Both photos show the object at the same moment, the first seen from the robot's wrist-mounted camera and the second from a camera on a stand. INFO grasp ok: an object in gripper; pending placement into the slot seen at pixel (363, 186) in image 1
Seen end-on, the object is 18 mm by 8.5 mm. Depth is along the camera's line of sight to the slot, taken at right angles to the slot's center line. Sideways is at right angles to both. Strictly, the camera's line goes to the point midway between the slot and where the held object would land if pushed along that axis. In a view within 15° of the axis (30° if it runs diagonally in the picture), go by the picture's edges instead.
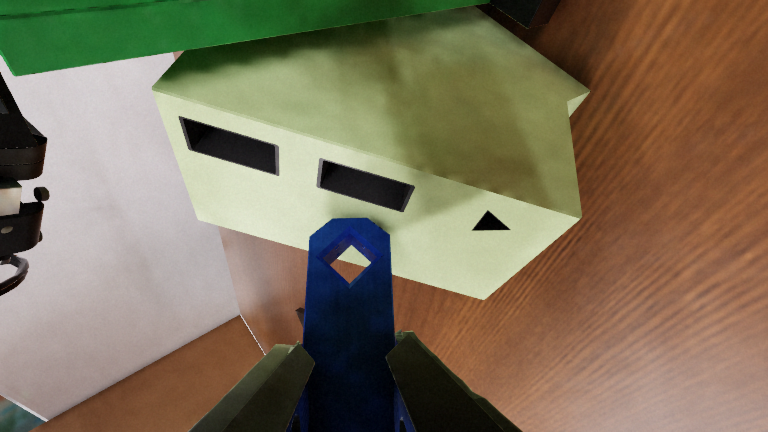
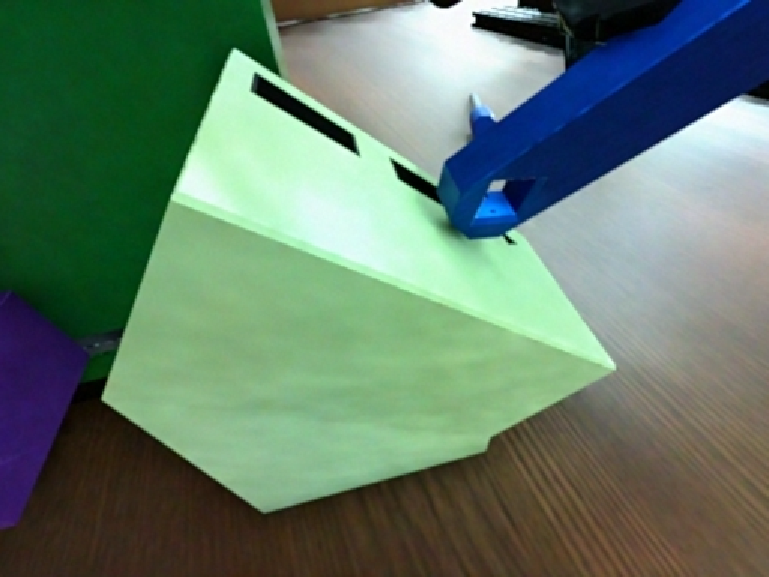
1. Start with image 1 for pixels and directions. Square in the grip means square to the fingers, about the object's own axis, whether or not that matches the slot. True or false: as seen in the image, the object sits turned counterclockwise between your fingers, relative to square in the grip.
True
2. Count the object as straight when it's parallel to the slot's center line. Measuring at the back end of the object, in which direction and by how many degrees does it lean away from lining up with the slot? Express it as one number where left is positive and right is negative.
-14°
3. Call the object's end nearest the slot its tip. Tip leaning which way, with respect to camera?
Toward the camera.
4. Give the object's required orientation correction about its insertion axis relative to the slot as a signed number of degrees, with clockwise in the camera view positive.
10°
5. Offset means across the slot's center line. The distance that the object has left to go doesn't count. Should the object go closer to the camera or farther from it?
Closer
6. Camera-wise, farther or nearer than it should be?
Farther
